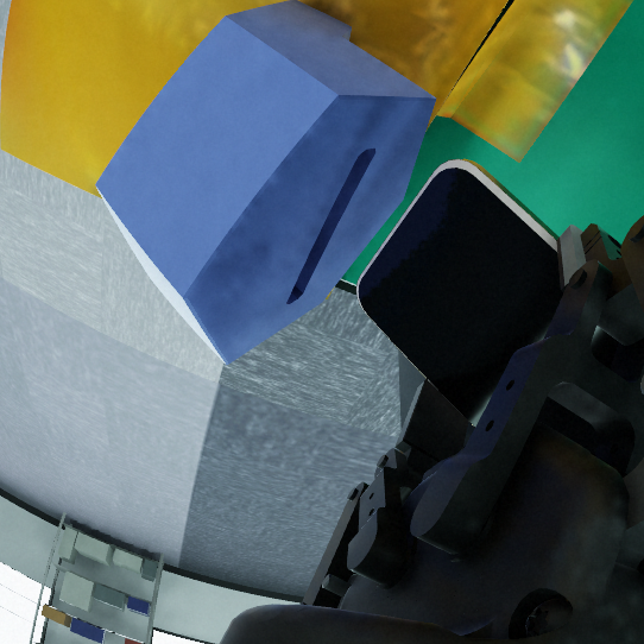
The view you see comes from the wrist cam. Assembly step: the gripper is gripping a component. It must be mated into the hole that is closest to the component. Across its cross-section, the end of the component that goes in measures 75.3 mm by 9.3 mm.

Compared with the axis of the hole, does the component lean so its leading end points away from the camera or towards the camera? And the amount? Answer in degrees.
5° away
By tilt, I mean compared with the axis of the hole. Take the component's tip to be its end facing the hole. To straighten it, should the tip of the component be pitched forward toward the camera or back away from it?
The tip should be pitched forward toward the camera.
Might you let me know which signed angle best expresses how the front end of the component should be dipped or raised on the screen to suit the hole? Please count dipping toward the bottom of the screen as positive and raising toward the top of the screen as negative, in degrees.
+7°
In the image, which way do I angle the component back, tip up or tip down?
Tip down
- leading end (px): [398, 225]
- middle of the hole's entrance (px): [326, 233]
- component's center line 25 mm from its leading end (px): [444, 272]
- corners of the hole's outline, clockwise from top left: [361, 150], [378, 147], [301, 296], [284, 307]
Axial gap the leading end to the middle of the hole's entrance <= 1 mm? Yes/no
no
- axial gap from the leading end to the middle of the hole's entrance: 20 mm
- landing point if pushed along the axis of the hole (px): [358, 193]
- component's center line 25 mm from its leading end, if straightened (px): [450, 266]
